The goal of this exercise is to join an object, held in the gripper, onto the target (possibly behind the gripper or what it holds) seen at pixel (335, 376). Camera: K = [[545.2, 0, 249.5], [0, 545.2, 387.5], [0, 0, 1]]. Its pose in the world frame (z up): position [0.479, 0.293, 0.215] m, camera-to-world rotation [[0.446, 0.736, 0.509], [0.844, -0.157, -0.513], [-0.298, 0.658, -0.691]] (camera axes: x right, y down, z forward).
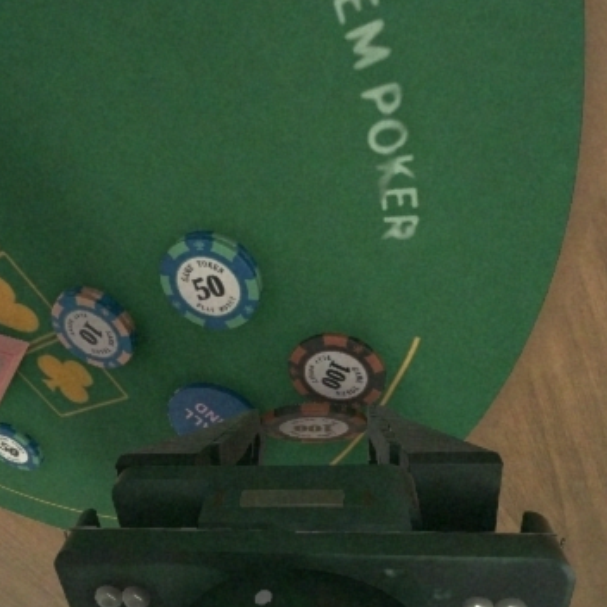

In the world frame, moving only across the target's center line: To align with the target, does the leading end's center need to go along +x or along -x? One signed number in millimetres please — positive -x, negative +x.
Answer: -1.2
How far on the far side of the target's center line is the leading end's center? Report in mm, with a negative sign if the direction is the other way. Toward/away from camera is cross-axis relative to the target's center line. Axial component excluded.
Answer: 0.7
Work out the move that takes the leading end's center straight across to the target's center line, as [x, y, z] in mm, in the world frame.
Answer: [1.2, 2.9, 0.0]
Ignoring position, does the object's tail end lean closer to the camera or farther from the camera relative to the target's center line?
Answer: farther
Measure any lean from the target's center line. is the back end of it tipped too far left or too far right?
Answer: right
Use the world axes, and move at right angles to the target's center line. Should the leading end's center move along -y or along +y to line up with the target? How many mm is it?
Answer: +y, 2.9 mm
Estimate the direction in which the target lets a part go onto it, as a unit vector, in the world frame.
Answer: [0.00, 0.00, -1.00]
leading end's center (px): (313, 420)
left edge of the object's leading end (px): (260, 419)
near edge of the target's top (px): (346, 338)
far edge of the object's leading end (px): (303, 435)
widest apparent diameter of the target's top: 99 px
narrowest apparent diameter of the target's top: 73 px
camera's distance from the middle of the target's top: 22.4 cm
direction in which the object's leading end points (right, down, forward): [0.03, -0.93, 0.37]
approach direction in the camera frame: [0.30, -0.66, 0.69]
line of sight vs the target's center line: 42°
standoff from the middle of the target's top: 26.1 mm
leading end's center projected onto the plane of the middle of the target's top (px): (327, 375)
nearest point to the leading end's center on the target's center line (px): (321, 421)
